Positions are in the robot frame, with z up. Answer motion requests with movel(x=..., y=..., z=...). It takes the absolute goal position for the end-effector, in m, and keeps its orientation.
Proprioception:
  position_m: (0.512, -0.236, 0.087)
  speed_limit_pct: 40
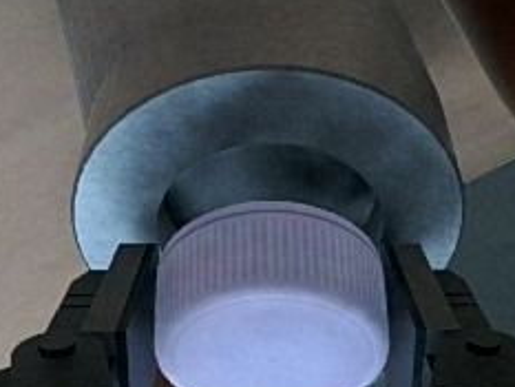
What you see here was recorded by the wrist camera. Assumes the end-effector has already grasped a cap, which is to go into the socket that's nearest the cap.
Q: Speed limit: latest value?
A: 40%

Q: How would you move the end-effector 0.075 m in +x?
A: movel(x=0.587, y=-0.236, z=0.087)
